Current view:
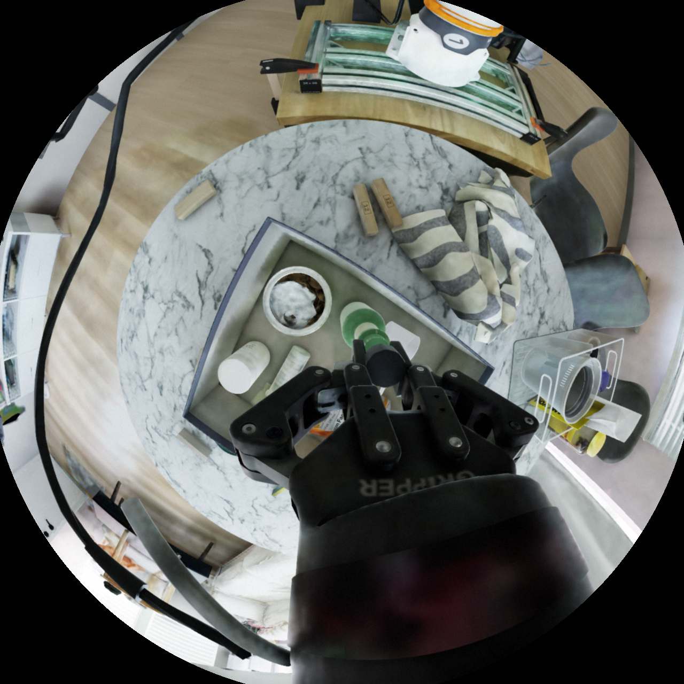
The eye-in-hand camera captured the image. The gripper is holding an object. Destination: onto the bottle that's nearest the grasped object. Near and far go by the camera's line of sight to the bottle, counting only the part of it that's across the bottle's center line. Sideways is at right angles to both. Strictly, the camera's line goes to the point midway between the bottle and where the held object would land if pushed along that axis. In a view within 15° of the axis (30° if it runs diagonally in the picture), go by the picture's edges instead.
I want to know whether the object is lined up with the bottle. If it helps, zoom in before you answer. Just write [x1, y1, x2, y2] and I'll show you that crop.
[310, 310, 410, 410]
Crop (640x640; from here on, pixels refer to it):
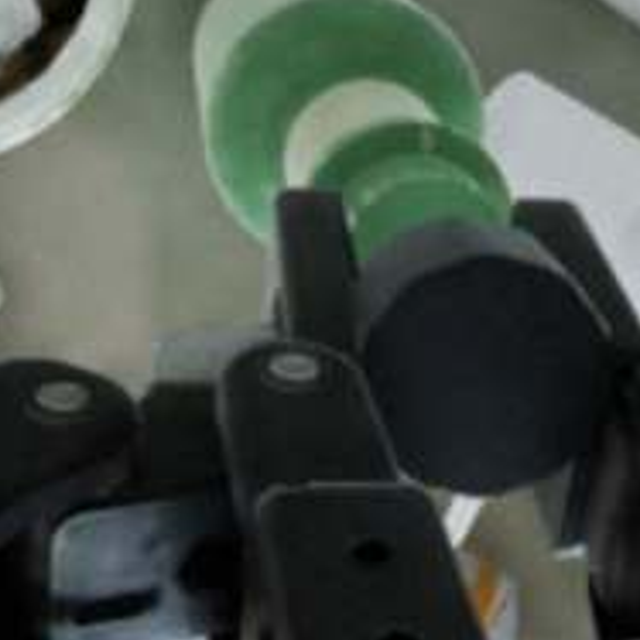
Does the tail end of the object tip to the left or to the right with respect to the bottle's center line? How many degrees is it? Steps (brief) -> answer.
Leading end at (457, 329)
10 mm back along its center line: (476, 365)
If it were straight, that would be at (477, 365)
The difference has a component of 1.5 px to the left
At about 11.36 px/mm, that's 1.5 / 11.36 = 0.1 mm
Its tail end leans asin(0.1 / 10) = 1° that way, so its leading end points to the right
So: 1° left
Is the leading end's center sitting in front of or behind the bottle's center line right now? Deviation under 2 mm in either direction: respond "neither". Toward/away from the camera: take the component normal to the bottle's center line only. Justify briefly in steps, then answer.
Leading end at (457, 329), bottle at (428, 263)
Gap along the axis ≈ 37.2 mm
Pushed straight on, it lands at (400, 230)
Its miss has a component of 42.2 px toward the viewer
Scale that way ≈ 8.13 px/mm
Offset = 42.2 / 8.13 = 5.2 mm
So: in front
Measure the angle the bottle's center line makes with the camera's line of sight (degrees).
18
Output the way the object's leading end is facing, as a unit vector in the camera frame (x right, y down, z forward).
[-0.01, -0.24, 0.97]
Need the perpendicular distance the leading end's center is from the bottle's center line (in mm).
5.3
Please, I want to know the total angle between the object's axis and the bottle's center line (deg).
1
